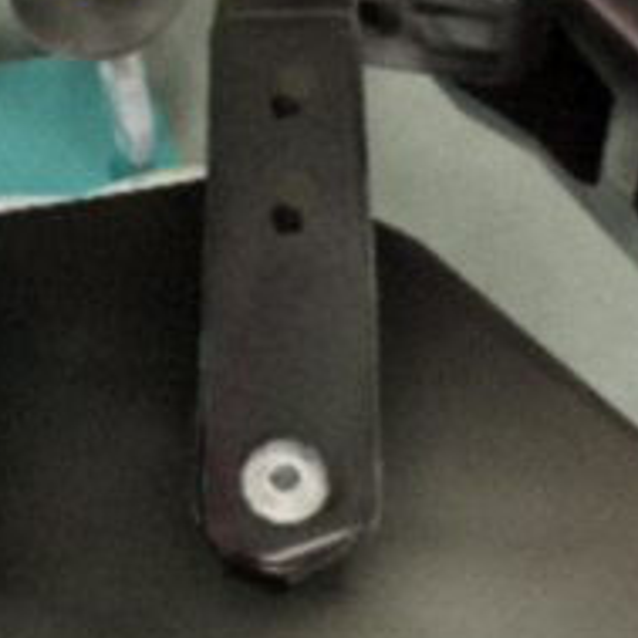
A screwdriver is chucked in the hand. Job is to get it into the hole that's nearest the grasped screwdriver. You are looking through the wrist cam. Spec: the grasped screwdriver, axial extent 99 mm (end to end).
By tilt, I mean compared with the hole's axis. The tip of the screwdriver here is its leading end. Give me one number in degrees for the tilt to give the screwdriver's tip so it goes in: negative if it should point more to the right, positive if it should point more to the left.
+11°
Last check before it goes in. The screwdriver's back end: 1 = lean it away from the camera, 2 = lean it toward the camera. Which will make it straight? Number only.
1
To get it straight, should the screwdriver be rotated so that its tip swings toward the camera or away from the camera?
Toward the camera
